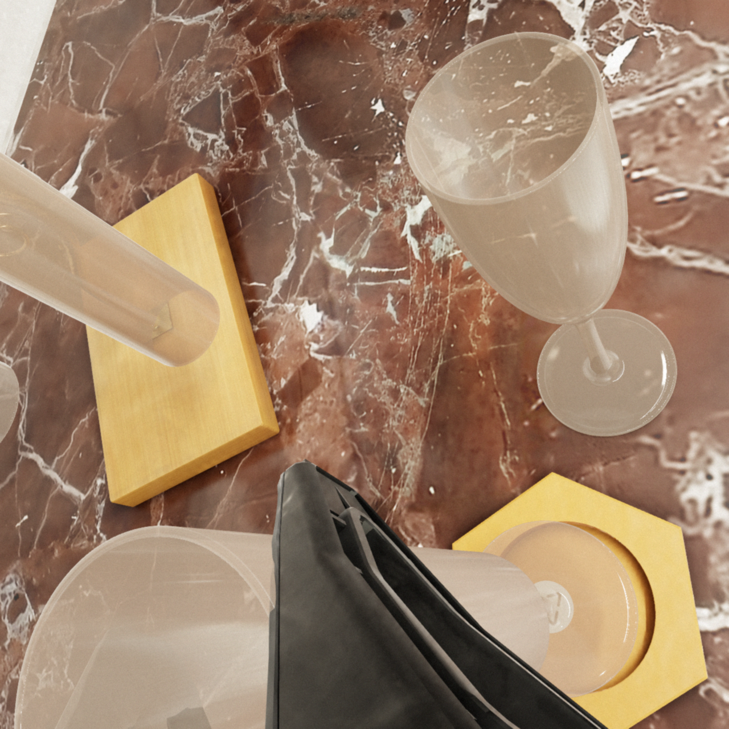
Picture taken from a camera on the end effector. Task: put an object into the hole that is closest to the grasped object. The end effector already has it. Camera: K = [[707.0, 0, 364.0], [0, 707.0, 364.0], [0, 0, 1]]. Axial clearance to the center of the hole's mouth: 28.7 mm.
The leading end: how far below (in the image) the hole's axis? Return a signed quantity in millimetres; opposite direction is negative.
+2
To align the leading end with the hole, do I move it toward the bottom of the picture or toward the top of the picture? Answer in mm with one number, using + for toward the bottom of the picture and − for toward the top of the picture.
-2
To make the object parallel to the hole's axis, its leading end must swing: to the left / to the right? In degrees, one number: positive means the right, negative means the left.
-0.6
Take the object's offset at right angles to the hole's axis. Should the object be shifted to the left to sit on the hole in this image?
No
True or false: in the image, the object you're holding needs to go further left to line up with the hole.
False
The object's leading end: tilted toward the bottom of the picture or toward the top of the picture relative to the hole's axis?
Up
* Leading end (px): [549, 606]
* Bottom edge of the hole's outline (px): [575, 694]
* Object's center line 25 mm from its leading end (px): [536, 609]
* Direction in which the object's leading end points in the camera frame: [0.43, 0.25, 0.87]
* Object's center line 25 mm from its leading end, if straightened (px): [536, 604]
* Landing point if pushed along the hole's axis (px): [561, 608]
